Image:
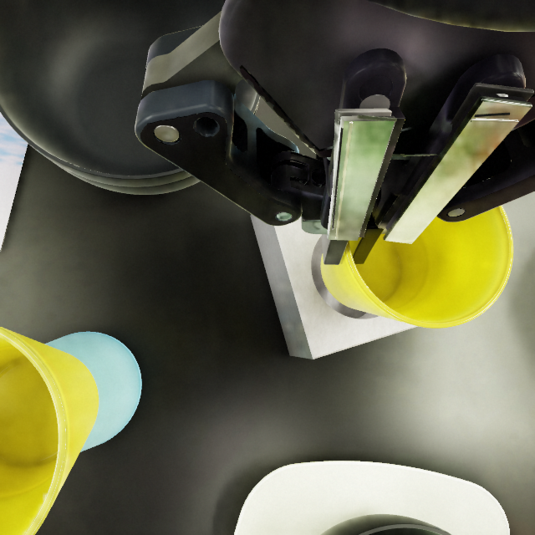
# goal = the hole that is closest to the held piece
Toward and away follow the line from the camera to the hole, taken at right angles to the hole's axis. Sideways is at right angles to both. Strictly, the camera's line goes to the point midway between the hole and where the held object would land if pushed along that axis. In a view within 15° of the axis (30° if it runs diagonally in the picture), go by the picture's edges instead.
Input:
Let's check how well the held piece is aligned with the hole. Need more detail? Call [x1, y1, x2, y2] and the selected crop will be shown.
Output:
[260, 190, 460, 390]
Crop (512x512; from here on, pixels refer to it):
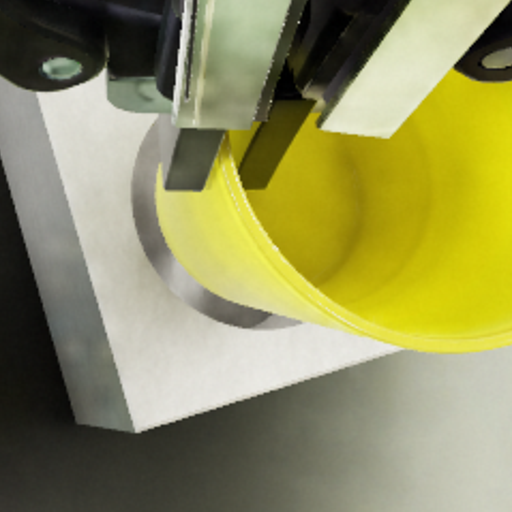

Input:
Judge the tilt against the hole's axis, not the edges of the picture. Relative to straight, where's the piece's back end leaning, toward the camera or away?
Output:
It's leaning toward the camera.

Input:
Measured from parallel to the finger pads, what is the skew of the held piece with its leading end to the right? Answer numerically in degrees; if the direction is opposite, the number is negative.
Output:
-8

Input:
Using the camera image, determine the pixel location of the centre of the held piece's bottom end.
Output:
(259, 199)

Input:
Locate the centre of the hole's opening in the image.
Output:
(256, 200)

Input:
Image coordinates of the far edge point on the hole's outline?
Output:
(361, 152)

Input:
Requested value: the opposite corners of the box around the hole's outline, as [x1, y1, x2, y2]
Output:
[131, 76, 375, 330]

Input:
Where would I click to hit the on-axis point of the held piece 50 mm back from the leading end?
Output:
(349, 159)

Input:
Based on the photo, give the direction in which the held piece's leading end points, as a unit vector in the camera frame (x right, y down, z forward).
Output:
[-0.12, 0.17, 0.98]

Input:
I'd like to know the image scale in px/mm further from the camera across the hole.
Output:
3.6

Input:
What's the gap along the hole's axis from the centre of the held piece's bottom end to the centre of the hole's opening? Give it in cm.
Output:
0.20 cm

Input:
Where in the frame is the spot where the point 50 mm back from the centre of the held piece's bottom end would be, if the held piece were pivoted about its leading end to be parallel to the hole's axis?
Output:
(361, 153)

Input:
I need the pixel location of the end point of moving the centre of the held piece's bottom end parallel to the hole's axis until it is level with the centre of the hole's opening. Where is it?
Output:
(256, 201)

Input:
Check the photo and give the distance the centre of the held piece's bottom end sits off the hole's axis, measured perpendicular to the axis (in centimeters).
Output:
0.02 cm
